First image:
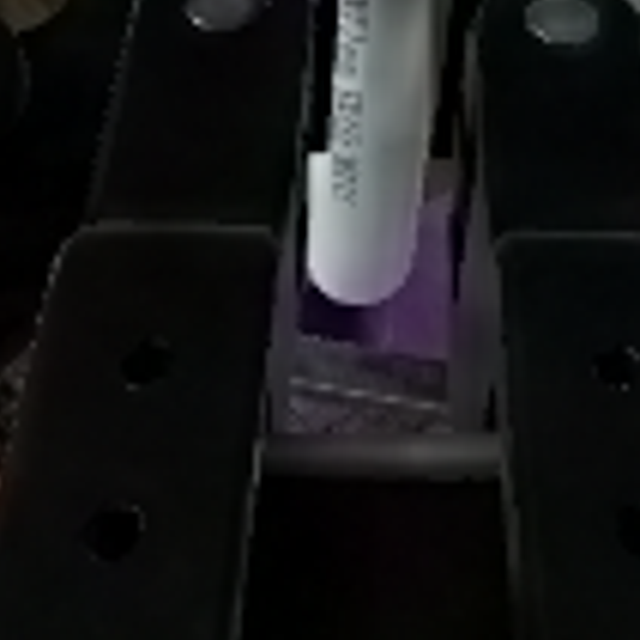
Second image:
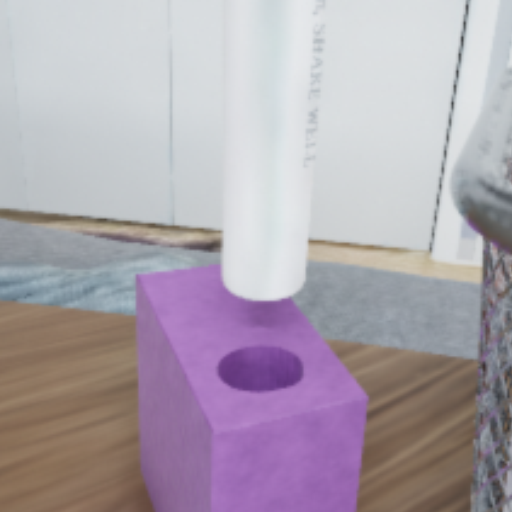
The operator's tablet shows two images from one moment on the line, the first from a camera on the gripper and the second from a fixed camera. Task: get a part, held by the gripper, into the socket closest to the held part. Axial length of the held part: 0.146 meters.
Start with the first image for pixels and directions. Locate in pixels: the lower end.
[360, 261]
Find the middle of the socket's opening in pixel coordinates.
[337, 329]
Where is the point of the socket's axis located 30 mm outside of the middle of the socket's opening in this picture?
[357, 207]
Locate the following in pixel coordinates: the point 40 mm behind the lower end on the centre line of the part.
[374, 73]
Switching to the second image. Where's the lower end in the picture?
[264, 282]
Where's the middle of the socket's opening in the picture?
[262, 368]
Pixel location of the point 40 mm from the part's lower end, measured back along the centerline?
[272, 54]
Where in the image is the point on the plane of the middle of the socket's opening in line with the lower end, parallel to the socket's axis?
[260, 363]
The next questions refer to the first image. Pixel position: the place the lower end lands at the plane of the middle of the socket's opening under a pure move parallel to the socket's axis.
[348, 326]
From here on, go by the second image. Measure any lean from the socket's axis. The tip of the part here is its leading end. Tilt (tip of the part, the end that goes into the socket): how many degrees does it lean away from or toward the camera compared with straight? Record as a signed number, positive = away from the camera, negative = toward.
3°
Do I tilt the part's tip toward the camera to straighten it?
Yes.
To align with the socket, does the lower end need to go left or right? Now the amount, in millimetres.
right, 0.3 mm
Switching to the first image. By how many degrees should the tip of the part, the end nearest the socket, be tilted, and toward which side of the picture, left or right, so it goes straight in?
3° to the left
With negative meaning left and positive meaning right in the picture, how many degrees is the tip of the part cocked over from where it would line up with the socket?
3°
